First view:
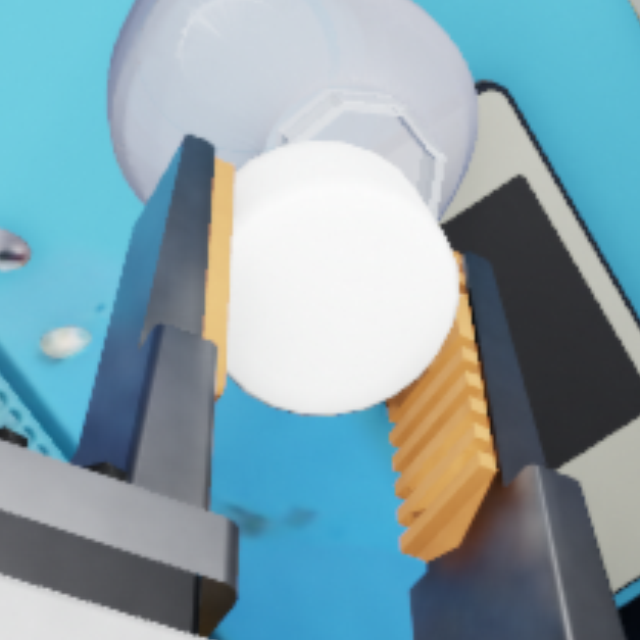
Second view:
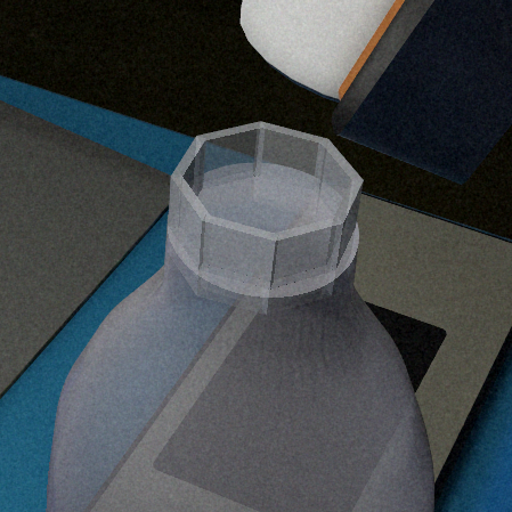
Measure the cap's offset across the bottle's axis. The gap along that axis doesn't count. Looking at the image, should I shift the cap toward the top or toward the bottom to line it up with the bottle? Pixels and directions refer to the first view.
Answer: Shift it toward the top of the image.
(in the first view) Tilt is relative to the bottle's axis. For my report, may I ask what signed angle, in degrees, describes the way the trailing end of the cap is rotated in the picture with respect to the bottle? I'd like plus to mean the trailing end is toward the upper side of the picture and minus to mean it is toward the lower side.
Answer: -10°
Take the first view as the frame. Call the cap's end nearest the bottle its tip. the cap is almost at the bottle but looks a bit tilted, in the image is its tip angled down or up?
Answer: its tip is angled up.
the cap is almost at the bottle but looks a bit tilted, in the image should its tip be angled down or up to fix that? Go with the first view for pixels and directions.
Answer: its tip should be angled down.
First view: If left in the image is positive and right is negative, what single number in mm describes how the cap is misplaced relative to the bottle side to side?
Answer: +11.9 mm
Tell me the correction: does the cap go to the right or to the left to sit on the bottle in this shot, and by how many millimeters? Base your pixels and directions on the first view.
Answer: To the right, 11.9 millimeters
